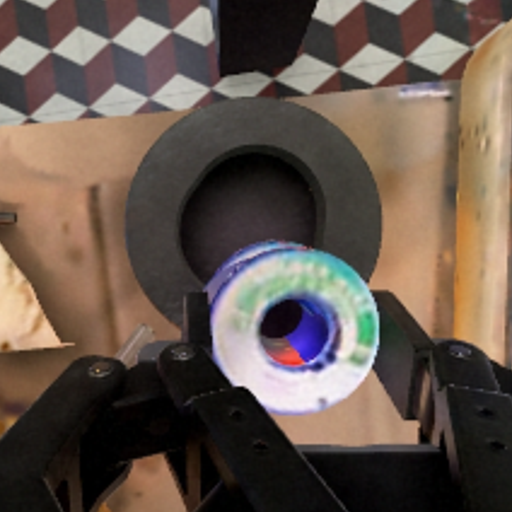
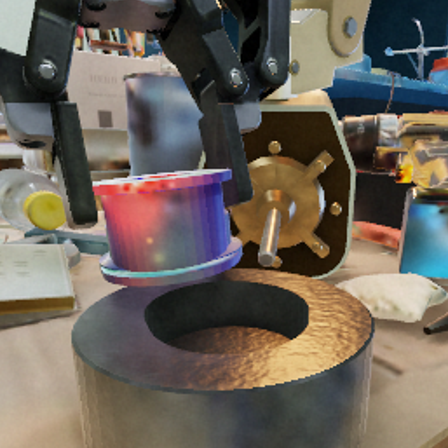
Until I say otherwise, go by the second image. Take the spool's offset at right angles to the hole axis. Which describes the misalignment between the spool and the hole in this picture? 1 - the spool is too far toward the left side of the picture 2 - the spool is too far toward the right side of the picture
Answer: 1
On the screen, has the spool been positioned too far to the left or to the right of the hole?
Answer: It has been positioned too far to the left.
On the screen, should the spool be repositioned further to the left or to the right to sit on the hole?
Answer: It should be repositioned further to the right.
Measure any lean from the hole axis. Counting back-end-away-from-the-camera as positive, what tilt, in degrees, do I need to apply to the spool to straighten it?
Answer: -2 degrees
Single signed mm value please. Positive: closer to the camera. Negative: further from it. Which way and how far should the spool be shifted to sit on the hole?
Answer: 30
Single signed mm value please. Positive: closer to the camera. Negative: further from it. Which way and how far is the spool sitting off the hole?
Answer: -30
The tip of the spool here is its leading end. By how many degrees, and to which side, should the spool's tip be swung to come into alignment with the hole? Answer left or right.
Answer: 6 degrees, left
